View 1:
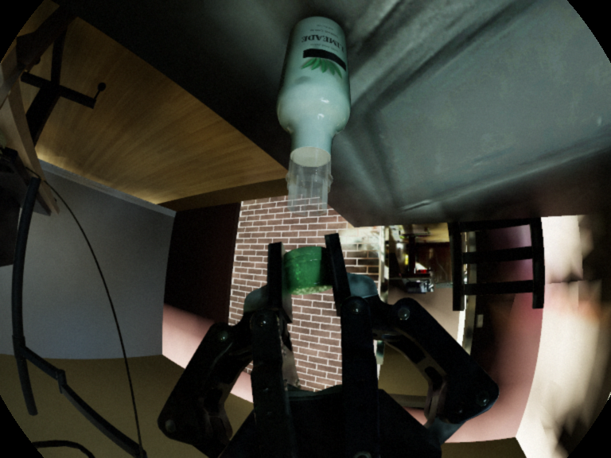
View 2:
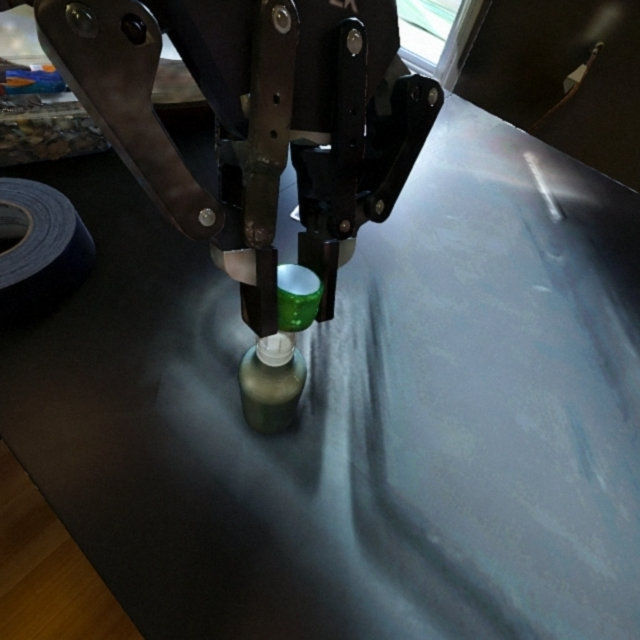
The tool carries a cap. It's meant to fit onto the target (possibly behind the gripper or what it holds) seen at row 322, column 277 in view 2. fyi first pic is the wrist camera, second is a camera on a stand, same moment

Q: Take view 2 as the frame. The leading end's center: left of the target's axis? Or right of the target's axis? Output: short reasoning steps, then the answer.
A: Leading end at (287, 313), target at (277, 322)
Gap along the axis ≈ 21.8 mm
Pushed straight on, it lands at (284, 335)
Its miss has a component of 7.8 px right
Scale that way ≈ 1.93 px/mm
Offset = 7.8 / 1.93 = 4.0 mm
Answer: Right

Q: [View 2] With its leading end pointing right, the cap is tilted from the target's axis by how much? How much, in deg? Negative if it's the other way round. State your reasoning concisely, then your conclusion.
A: Leading end at (287, 313)
10 mm back along its center line: (291, 296)
If it were straight, that would be at (288, 300)
The difference has a component of 2.2 px right
At about 2.3 px/mm, that's 2.2 / 2.3 = 1.0 mm
Its back end leans asin(1.0 / 10) = 6° that way, so its leading end points left
Answer: -6

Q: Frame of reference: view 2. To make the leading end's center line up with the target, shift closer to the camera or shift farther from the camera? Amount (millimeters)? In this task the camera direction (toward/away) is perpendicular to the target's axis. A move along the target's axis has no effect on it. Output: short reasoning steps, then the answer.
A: View 2: leading end at (287, 313), target at (277, 322)
View 1: leading end at (305, 254), target at (307, 210)
Let g be the gap along the axis, d the offset away from view 2's camera, and s the offset to the right in view 2
s ≈ 4.0 mm
In view 2 it looks 4.7 mm out along the axis: 0.51 g + 0.86 d - 0.02 s = 4.7
In view 1 it looks 23.4 mm out along the axis: 0.95 g - 0.27 d + 0.12 s = 23.4
Solving: g = 22.0 mm, d = -7.5 mm
Answer: Farther, 7.5 mm

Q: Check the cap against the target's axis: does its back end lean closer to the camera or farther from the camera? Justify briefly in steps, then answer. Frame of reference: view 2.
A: If it were straight, the cap would be seen about 33° from end-on
It's seen about 48° from end-on
Its back end leans 48 - 33 = 15° farther from the camera, so its leading end points closer to the camera
Answer: Farther
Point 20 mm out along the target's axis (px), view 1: (304, 248)
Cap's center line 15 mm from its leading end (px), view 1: (309, 281)
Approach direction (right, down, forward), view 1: [0.06, -0.97, 0.22]
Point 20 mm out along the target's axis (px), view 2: (279, 300)
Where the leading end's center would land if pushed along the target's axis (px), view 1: (308, 215)

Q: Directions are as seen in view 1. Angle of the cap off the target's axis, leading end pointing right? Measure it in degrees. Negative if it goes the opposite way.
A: -11

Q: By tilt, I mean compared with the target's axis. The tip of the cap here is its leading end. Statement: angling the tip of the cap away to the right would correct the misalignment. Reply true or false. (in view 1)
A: true

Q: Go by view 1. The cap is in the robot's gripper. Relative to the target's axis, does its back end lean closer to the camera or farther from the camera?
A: Closer

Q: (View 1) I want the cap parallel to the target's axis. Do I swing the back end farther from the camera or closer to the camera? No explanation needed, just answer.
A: Farther
